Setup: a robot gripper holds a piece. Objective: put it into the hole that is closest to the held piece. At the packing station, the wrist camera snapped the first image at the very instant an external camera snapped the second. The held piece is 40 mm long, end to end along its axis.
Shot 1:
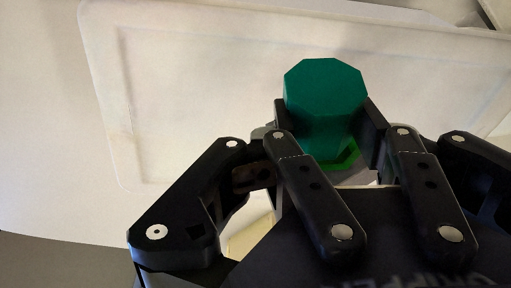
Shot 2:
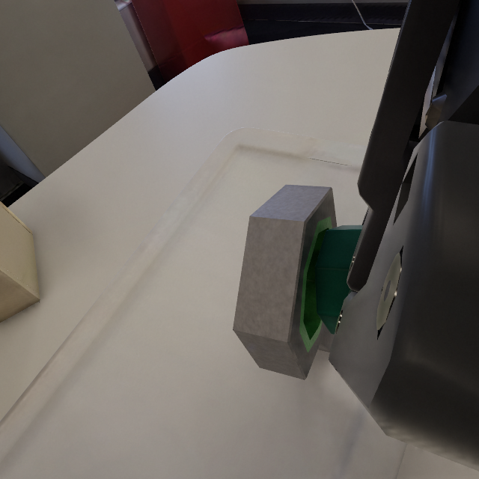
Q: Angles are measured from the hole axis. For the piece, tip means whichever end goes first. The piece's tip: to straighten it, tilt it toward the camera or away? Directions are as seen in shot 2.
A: Toward, by 11°.
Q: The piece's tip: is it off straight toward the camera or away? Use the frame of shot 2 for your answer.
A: Away, by 11°.
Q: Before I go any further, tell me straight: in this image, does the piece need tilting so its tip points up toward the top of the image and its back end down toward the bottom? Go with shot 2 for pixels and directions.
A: Yes
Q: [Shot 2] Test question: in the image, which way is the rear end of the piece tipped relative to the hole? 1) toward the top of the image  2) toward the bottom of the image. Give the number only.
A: 1
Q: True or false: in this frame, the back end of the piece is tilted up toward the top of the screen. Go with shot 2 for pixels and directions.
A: True
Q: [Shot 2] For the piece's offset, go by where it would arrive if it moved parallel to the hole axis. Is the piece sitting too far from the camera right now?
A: Yes
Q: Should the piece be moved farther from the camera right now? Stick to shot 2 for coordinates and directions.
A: No
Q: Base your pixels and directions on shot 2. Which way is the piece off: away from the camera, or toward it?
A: away
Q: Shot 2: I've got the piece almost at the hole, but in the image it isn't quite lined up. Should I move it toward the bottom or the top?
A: bottom
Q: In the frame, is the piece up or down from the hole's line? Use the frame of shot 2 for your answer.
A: It's up from the line in the frame.
